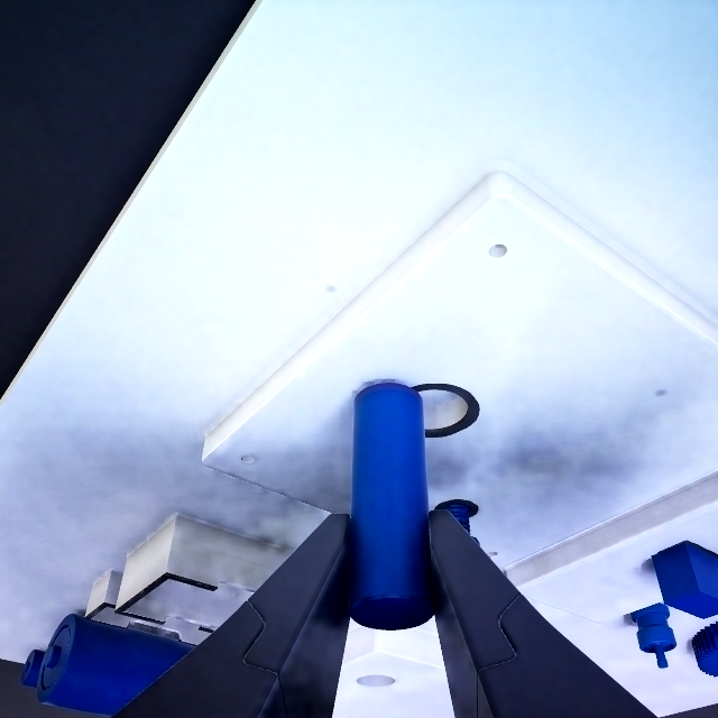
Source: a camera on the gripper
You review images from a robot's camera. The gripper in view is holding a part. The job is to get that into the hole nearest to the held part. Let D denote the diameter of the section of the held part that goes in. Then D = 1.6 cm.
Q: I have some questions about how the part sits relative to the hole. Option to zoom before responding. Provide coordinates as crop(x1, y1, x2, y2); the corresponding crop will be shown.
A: crop(230, 290, 610, 670)
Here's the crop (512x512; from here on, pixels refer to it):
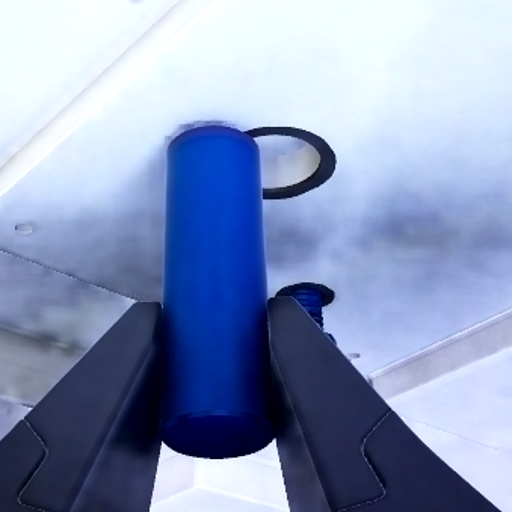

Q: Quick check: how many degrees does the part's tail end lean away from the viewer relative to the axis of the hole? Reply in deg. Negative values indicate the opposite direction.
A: -1

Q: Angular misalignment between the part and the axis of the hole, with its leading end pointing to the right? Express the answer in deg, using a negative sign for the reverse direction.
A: 0

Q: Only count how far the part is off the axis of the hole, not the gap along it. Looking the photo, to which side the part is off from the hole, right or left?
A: Left

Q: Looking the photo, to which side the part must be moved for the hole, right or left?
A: Right

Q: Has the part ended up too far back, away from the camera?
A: No

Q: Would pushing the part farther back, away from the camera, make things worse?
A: No
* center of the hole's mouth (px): [272, 164]
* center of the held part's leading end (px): [212, 153]
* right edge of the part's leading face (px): [260, 151]
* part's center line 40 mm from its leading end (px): [218, 373]
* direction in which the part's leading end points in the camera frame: [0.01, -0.75, 0.66]
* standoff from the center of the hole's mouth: 2.5 mm
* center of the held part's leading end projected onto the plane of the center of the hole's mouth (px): [212, 141]
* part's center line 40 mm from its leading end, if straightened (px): [217, 376]
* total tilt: 1 deg
